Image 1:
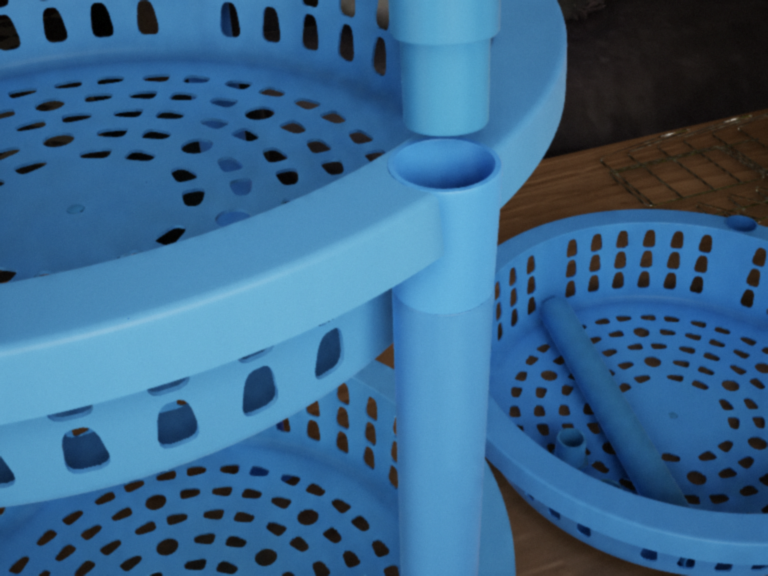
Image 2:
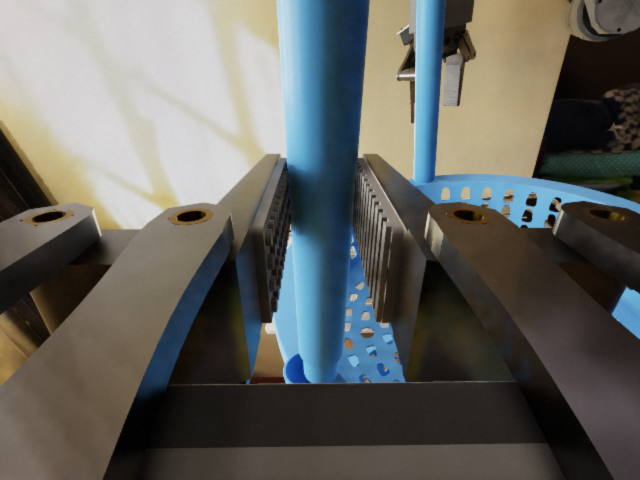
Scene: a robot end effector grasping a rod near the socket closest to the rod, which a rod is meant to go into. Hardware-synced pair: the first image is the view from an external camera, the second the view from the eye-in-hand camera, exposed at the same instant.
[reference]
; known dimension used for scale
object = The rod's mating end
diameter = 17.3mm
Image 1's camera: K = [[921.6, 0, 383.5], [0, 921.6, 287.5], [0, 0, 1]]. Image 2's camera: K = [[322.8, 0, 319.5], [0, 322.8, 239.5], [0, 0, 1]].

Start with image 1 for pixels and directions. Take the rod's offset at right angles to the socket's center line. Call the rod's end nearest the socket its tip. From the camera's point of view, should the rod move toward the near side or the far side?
Toward the near side.
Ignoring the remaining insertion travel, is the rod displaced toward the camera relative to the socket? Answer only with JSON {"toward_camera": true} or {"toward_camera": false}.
{"toward_camera": false}
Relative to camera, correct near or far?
Near
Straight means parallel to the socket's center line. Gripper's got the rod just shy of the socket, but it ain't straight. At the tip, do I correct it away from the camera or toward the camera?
Away
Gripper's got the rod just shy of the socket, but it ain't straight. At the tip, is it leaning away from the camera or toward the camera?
Toward
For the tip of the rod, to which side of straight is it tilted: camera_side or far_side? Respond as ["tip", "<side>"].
["tip", "camera_side"]
